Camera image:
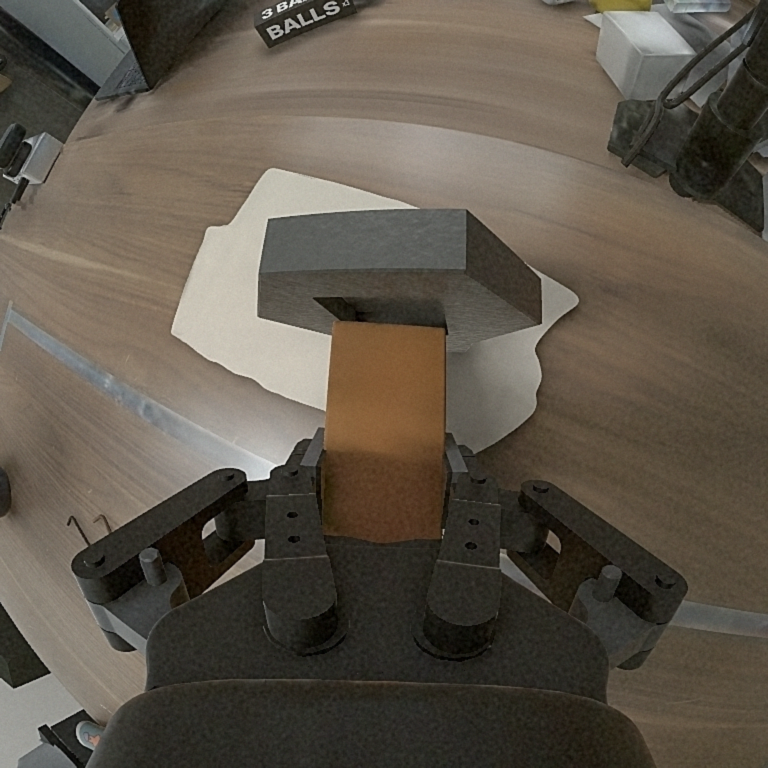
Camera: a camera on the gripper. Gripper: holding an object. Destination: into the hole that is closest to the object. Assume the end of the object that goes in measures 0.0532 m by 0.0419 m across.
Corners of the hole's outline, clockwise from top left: (311, 297), (441, 298), (448, 335), (354, 332)
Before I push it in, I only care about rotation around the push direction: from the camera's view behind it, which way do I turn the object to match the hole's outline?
Counterclockwise
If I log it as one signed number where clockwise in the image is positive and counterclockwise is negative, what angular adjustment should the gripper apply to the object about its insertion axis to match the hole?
-11°
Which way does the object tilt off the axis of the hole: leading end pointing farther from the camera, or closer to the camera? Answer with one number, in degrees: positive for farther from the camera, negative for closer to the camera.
+9
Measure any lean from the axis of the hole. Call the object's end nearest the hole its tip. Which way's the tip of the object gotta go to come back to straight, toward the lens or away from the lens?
Toward
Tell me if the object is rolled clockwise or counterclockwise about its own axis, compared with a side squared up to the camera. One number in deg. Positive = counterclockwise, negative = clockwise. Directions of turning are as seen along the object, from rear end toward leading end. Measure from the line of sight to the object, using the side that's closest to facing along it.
0
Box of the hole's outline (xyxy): [311, 297, 448, 335]
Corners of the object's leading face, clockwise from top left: (332, 318), (446, 326), (429, 366), (345, 361)
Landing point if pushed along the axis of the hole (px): (389, 328)
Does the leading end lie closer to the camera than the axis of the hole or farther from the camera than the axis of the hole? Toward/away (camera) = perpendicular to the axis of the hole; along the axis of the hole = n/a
Farther
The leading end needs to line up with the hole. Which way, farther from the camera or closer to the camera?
Closer
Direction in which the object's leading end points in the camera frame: [0.07, -0.97, 0.24]
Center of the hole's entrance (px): (389, 318)
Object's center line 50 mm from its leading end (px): (379, 464)
